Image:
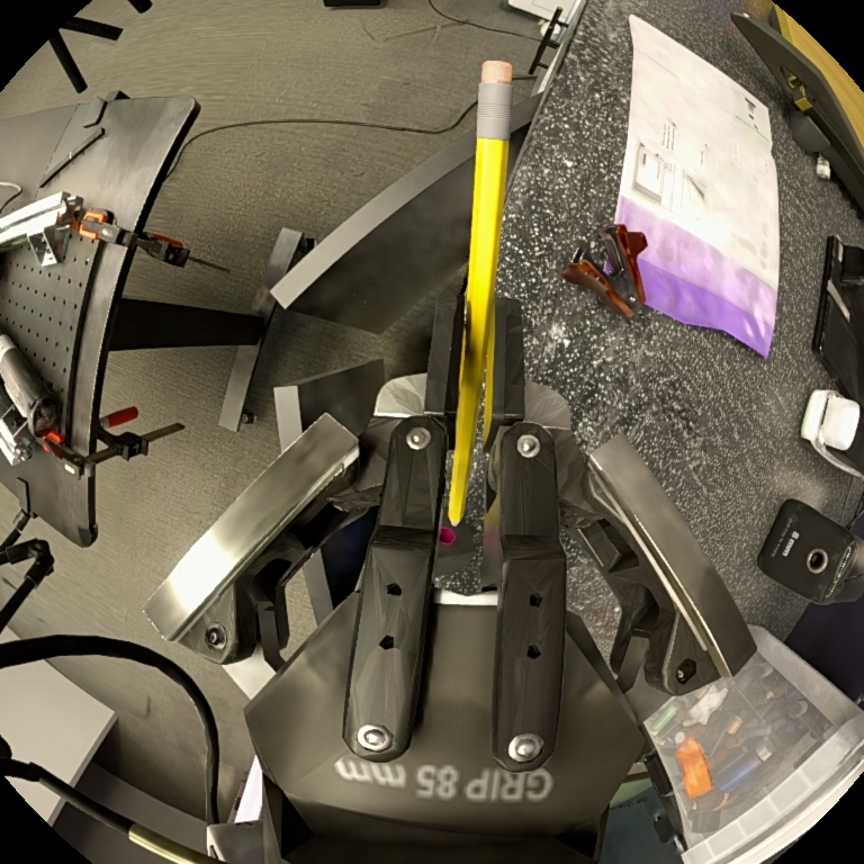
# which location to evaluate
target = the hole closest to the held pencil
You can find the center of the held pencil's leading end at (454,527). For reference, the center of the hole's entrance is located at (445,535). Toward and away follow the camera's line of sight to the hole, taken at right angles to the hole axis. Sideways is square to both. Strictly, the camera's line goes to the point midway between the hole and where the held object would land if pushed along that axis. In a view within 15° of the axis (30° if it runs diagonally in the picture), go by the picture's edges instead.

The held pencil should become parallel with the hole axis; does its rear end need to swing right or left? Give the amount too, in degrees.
right, 11.0 degrees
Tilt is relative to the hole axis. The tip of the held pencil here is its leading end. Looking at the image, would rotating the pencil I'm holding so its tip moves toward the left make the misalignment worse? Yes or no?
No
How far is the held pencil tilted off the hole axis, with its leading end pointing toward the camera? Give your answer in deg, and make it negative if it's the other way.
-7.3
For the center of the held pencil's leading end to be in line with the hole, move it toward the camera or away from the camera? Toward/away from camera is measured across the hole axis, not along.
toward
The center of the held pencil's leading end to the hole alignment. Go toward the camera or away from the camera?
toward
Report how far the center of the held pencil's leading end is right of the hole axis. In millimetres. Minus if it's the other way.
1.7
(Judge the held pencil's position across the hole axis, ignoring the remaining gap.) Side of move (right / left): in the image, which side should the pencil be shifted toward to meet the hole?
Left
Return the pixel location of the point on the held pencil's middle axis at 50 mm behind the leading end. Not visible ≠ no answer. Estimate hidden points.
(461,468)
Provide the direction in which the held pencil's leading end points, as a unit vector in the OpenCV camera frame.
[-0.02, 0.68, 0.73]
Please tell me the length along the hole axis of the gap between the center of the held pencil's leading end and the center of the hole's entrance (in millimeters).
5.9 mm
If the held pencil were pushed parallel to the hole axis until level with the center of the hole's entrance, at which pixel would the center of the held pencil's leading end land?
(450,533)
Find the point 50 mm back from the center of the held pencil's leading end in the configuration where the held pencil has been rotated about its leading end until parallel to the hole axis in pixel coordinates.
(488,468)
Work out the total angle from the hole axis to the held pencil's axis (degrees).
13.2 degrees
